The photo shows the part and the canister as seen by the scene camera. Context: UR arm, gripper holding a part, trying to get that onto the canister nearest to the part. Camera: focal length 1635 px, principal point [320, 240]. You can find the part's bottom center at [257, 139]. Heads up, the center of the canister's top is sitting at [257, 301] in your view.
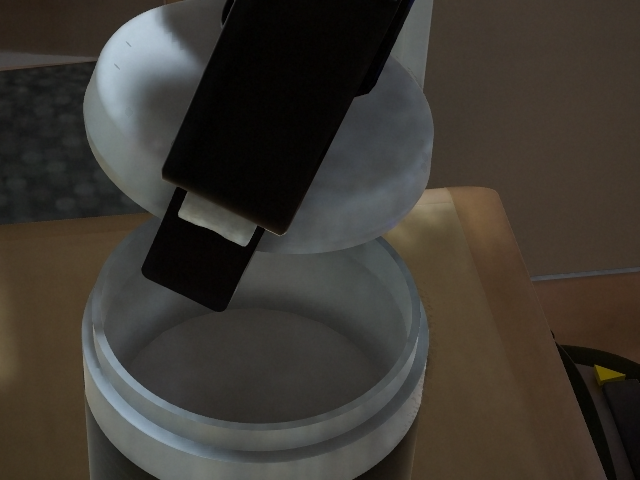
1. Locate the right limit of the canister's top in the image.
[422, 305]
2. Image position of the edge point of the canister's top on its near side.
[253, 429]
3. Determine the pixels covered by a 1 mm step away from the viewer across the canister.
3.0
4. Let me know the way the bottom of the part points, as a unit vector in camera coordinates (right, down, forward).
[-0.21, 0.76, 0.62]
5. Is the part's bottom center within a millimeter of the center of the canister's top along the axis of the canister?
no
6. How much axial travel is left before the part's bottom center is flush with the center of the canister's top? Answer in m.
0.0212 m
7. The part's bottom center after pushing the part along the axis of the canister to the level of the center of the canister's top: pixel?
[255, 204]
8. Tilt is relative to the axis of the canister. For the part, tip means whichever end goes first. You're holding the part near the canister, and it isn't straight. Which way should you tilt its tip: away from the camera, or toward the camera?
away
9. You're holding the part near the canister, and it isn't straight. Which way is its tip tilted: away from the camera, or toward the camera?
toward
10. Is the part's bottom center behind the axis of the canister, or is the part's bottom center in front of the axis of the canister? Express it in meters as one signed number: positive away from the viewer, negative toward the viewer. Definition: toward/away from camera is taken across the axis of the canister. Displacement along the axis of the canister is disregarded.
+0.0343
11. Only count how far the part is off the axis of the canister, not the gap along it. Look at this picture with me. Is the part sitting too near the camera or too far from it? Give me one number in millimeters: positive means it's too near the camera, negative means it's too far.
-34.3 mm
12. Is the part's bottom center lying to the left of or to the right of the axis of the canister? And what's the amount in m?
left, 0.0010 m
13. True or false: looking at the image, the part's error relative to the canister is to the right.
False
